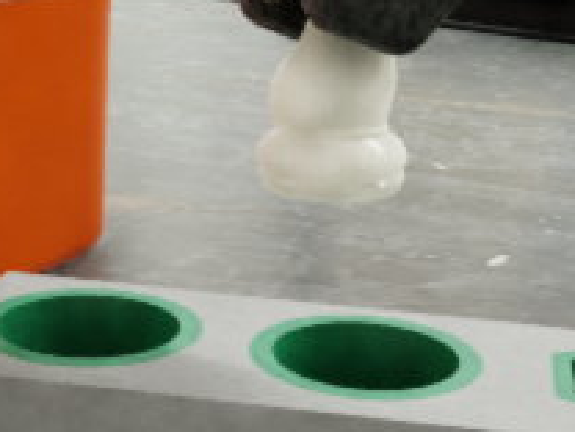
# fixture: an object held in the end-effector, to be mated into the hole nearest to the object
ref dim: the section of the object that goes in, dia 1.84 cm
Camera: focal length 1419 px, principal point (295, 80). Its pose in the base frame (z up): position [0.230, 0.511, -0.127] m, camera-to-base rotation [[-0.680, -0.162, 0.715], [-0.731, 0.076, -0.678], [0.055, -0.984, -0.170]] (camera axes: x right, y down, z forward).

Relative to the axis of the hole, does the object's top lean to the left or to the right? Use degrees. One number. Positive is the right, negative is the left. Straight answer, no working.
-2

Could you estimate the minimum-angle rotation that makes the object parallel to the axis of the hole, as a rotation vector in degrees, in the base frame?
[1, -1, 0]

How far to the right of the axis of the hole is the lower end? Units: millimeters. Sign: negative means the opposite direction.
-5.7

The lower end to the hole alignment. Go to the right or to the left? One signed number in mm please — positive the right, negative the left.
5.7

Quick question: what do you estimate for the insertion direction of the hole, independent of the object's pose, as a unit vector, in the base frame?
[0.00, 0.00, -1.00]

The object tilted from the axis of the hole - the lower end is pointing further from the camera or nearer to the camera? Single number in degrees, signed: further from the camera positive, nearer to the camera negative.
0

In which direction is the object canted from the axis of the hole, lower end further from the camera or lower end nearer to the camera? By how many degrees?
0°

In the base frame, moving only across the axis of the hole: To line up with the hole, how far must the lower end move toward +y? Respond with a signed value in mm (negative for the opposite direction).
-4.6
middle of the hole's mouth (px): (365, 354)
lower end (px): (330, 186)
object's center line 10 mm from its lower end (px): (333, 106)
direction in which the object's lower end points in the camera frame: [-0.03, 0.99, 0.16]
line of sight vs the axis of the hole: 70°
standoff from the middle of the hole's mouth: 21.5 mm
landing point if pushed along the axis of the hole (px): (320, 353)
